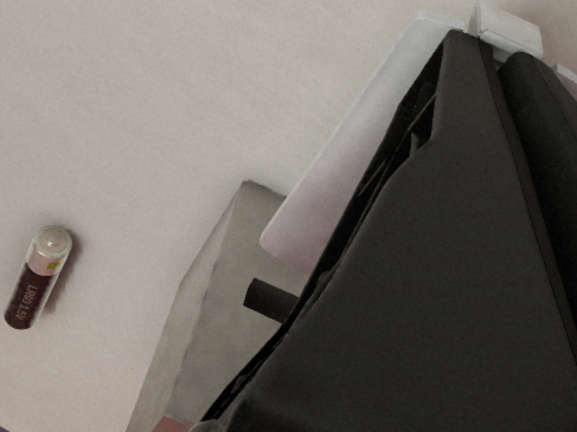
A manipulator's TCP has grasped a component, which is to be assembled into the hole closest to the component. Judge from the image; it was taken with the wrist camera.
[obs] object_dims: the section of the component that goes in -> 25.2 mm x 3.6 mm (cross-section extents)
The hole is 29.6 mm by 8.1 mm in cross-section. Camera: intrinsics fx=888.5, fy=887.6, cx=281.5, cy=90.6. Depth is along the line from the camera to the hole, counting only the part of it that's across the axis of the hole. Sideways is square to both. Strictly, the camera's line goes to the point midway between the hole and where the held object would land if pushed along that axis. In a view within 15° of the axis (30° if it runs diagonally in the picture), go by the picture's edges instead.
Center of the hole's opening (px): [309, 318]
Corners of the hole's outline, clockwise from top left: [251, 276], [372, 329], [367, 361], [242, 306]
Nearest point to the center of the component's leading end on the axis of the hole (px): [384, 231]
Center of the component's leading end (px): [319, 273]
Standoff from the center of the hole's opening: 35 mm
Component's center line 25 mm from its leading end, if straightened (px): [384, 193]
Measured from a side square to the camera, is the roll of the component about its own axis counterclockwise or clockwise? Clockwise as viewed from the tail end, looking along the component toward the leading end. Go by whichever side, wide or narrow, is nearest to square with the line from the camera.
Counterclockwise
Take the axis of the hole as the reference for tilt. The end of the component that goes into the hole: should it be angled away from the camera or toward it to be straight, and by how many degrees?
Toward the camera, 2.9°
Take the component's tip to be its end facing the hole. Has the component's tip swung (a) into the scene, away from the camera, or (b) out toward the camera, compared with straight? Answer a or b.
a
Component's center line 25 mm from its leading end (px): [381, 198]
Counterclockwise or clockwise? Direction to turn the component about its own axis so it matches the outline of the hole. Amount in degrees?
2.0° clockwise
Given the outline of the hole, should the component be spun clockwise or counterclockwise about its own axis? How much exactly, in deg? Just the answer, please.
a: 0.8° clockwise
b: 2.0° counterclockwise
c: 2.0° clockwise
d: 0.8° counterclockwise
c
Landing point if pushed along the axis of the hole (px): [247, 361]
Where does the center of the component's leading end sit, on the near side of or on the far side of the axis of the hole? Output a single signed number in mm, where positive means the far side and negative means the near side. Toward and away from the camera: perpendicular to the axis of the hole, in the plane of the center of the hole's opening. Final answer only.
-18
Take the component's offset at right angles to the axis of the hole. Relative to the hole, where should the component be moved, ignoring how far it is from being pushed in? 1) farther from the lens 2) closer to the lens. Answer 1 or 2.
1
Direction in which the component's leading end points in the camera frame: [-0.36, 0.61, 0.71]
